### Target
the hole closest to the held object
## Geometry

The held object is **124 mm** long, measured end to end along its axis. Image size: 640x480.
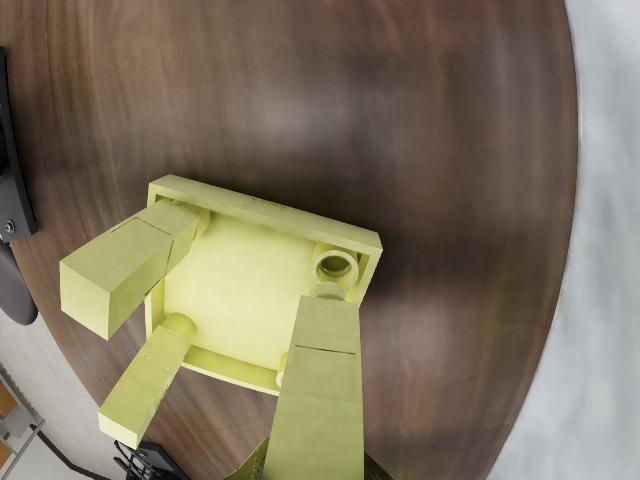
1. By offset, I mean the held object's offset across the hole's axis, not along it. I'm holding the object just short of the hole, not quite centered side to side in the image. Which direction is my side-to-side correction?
Rightward.
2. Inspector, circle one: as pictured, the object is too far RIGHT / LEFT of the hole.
Left
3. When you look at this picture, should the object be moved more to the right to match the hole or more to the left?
right
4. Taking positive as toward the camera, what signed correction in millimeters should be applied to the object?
+3.1 mm
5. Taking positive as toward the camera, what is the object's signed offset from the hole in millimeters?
-3.1 mm
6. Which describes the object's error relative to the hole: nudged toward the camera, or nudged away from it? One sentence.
It's nudged away from the camera.
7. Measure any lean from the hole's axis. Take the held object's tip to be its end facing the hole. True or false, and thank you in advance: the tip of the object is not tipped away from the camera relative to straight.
True
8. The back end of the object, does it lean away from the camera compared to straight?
Yes
